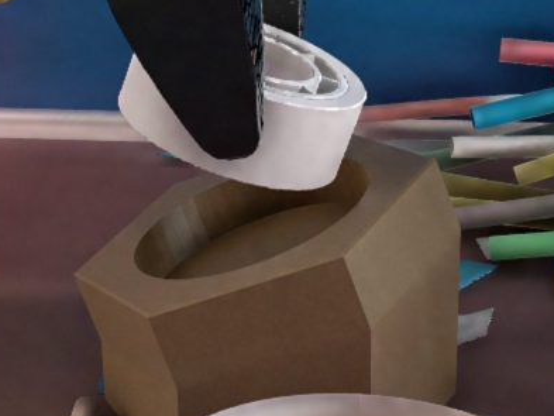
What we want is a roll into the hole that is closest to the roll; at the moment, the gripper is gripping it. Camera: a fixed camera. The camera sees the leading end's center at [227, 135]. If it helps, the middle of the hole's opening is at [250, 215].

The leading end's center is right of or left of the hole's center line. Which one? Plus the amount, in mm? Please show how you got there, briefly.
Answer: Leading end at [227, 135], hole at [250, 215]
Gap along the axis ≈ 21.0 mm
Pushed straight in, it lands at [259, 217]
Its miss has a component of 7.3 px right
Scale that way ≈ 4.36 px/mm
Offset = 7.3 / 4.36 = 1.7 mm
Final answer: Right, 1.7 mm
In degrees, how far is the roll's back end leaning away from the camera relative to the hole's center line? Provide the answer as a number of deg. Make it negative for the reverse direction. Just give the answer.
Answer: -7
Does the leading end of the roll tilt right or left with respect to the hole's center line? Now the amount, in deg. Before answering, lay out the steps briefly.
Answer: Leading end at [227, 135]
10 mm back along its center line: [241, 96]
If it were straight, that would be at [212, 96]
The difference has a component of 27.8 px right
At about 4.47 px/mm, that's 27.8 / 4.47 = 6.2 mm
Its back end leans asin(6.2 / 10) = 38° that way, so its leading end points left
Final answer: Left, 38 degrees
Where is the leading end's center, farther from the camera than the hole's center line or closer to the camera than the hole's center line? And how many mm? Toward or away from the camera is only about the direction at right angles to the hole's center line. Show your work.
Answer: Leading end at [227, 135], hole at [250, 215]
Gap along the axis ≈ 21.0 mm
Pushed straight in, it lands at [259, 217]
Its miss has a component of 4.2 px closer to the camera
Scale that way ≈ 1.53 px/mm
Offset = 4.2 / 1.53 = 2.7 mm
Final answer: Closer, 2.7 mm
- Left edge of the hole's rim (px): [133, 261]
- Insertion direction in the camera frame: [0.35, 0.89, 0.30]
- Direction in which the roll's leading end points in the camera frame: [-0.32, 0.89, 0.34]
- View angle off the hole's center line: 70 degrees
